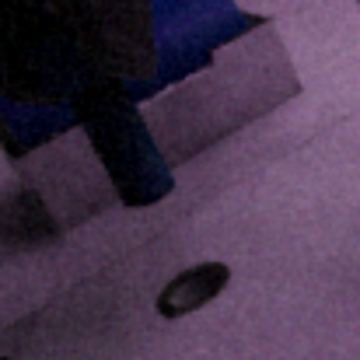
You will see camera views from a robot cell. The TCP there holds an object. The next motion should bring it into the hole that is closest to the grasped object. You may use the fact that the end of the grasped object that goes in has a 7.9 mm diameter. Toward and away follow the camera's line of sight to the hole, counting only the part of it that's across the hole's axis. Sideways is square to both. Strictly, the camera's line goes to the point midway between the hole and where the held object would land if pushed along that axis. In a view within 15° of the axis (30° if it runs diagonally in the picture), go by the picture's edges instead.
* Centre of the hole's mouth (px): (193, 287)
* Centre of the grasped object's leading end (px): (150, 193)
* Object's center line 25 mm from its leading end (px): (68, 40)
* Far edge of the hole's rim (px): (186, 276)
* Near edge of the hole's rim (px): (199, 299)
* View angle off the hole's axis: 61°
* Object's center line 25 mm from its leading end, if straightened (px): (64, 41)
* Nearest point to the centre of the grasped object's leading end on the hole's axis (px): (137, 191)
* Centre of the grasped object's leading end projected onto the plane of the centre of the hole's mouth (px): (206, 291)
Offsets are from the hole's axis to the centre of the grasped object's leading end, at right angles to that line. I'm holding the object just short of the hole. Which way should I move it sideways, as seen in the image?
Left.
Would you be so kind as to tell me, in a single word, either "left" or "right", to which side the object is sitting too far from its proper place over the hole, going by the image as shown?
right
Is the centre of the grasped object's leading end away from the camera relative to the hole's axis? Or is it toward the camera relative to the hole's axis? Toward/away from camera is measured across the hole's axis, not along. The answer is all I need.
Toward
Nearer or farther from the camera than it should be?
nearer
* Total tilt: 1°
